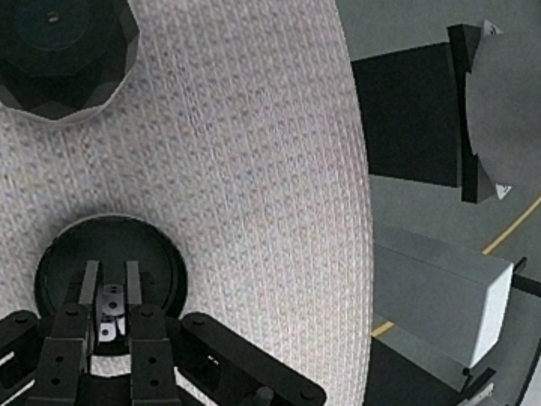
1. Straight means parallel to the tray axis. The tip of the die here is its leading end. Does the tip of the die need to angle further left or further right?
Further left
